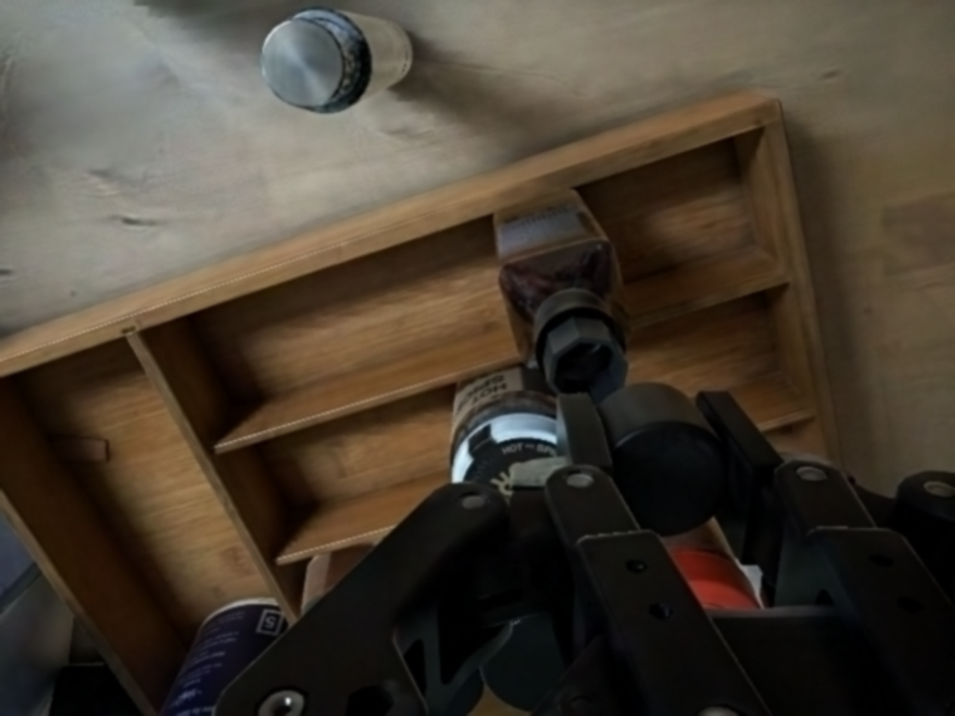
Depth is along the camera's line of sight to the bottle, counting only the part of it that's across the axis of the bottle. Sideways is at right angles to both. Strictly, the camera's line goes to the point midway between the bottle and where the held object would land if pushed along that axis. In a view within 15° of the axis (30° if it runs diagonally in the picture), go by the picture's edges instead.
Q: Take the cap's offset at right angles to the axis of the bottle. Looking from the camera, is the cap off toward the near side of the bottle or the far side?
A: Far side

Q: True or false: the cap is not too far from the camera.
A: False

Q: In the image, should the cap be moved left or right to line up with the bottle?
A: Left

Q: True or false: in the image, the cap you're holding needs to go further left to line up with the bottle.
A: True

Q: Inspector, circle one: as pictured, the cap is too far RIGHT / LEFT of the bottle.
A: Right
